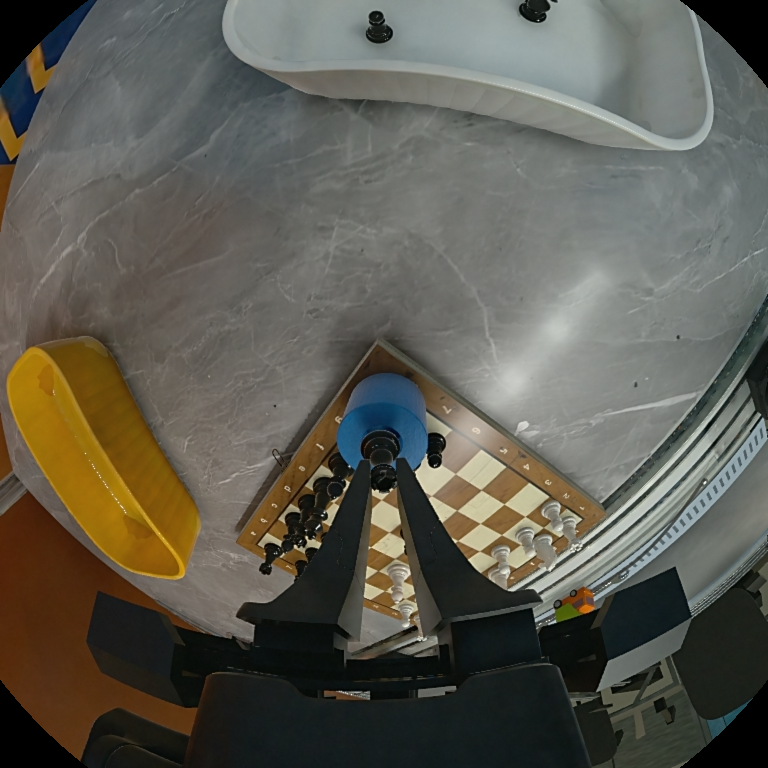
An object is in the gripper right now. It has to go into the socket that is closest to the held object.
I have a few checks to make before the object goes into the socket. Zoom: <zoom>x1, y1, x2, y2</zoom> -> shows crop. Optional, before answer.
<zoom>300, 350, 450, 500</zoom>
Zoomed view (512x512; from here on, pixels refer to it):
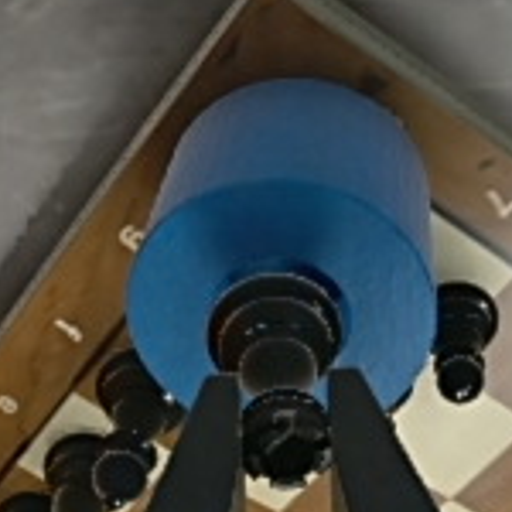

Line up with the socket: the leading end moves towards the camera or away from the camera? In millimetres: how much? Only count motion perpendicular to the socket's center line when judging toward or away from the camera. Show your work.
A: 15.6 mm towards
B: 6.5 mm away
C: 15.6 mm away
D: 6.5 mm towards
Leading end at [273, 329], socket at [279, 319]
Gap along the axis ≈ 12.1 mm
Pushed straight in, it lands at [280, 282]
Its miss has a component of 37.1 px towards the camera
Scale that way ≈ 5.7 px/mm
Offset = 37.1 / 5.7 = 6.5 mm
Final answer: B

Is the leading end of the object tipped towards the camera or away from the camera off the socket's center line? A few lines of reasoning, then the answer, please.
Leading end at [273, 329]
20 mm back along its center line: [282, 414]
If it were straight, that would be at [258, 420]
The difference has a component of 8.2 px towards the camera
At about 6.37 px/mm, that's 8.2 / 6.37 = 1.3 mm
Its tail end leans asin(1.3 / 20) = 4° that way, so its leading end points away from the camera
Final answer: Away

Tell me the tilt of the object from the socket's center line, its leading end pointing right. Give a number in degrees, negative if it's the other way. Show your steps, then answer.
Leading end at [273, 329]
20 mm back along its center line: [282, 414]
If it were straight, that would be at [258, 420]
The difference has a component of 22.4 px right
At about 8.27 px/mm, that's 22.4 / 8.27 = 2.7 mm
Its tail end leans asin(2.7 / 20) = 8° that way, so its leading end points left
Final answer: -8

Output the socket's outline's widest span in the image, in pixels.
145 px

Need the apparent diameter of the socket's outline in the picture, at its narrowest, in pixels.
119 px

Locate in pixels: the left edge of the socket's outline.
[207, 308]

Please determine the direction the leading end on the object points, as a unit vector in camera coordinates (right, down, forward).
[-0.06, -0.35, 0.93]
